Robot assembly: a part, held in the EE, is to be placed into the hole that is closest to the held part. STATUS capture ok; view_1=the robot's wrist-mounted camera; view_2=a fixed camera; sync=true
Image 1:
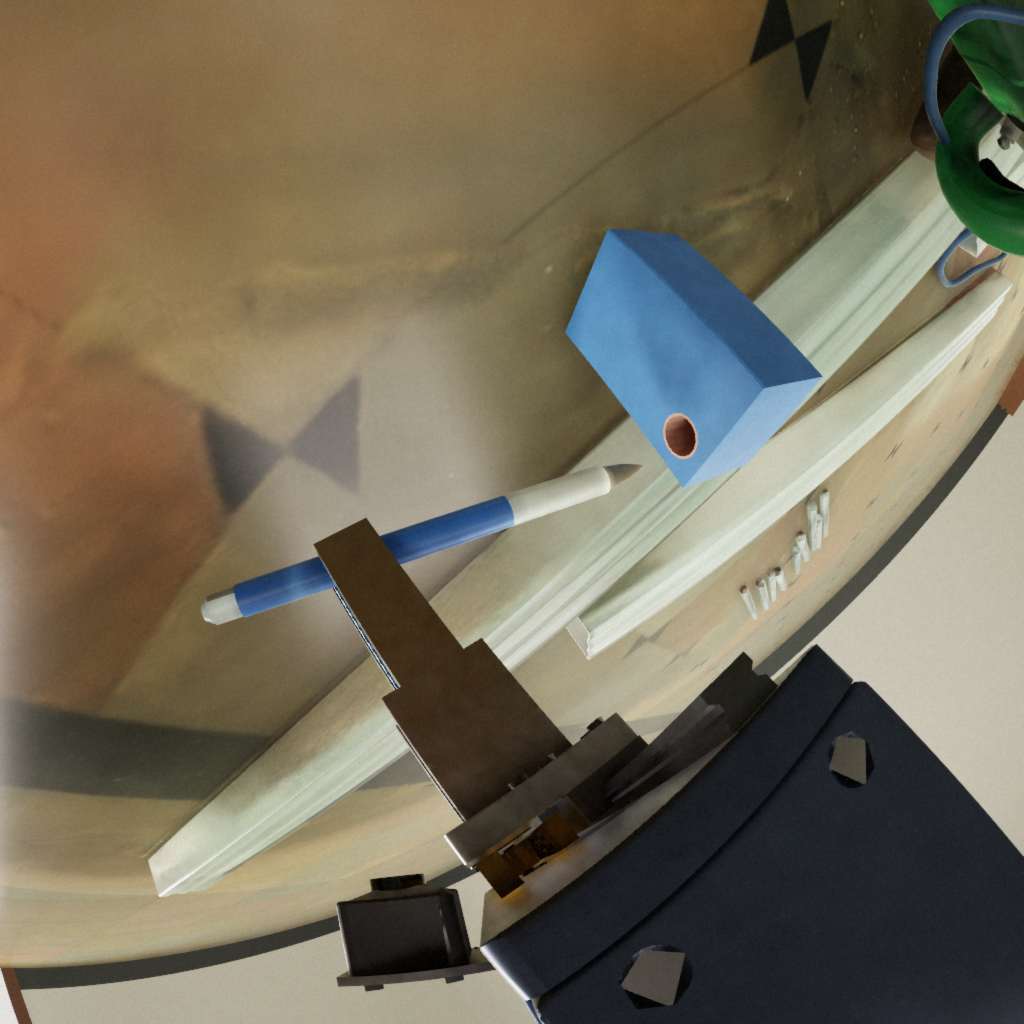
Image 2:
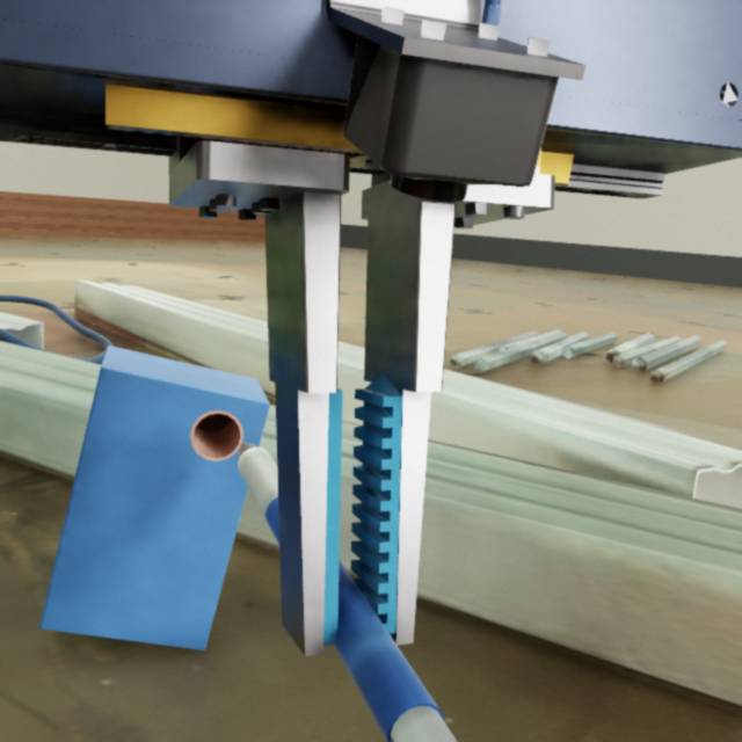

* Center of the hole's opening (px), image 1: (680, 436)
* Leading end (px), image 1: (641, 466)
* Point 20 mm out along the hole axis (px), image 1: (641, 446)
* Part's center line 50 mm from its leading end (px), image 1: (513, 509)
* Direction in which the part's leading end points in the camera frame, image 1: [0.90, -0.30, 0.32]
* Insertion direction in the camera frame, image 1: [0.86, -0.27, 0.44]
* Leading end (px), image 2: (242, 443)
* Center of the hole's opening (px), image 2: (217, 435)
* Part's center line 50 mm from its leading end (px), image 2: (283, 509)
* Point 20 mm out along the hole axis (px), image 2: (221, 453)
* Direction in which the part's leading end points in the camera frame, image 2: [-0.34, -0.26, 0.90]
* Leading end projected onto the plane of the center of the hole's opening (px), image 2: (237, 427)
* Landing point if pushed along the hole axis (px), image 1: (679, 454)
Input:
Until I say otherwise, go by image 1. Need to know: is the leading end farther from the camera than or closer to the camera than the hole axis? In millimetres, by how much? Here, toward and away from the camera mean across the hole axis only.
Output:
Farther, 3 mm
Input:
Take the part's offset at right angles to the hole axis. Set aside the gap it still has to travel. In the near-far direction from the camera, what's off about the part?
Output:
It's too far from the camera.
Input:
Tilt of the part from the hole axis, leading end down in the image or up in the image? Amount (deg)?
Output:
Up, 1.4°
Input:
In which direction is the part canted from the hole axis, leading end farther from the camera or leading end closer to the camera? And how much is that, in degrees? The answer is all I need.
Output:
Closer, 7.5°
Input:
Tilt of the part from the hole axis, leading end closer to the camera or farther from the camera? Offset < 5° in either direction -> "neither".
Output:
Closer
